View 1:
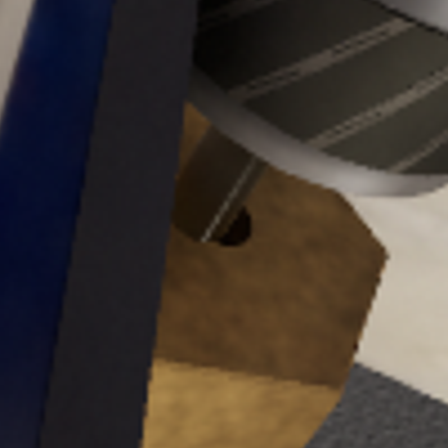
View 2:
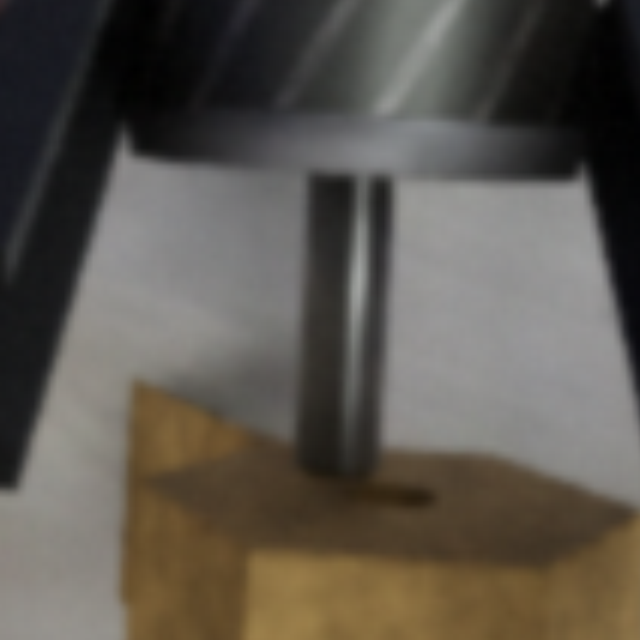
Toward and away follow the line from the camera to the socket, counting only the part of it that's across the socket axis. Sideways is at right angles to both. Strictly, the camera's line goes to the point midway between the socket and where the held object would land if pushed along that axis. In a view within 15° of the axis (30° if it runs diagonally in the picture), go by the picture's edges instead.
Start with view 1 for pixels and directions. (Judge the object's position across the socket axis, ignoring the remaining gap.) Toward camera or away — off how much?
5.9 mm toward the camera.
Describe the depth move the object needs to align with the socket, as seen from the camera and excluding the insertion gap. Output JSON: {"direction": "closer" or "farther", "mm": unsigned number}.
{"direction": "farther", "mm": 5.9}
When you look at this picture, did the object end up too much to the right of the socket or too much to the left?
left
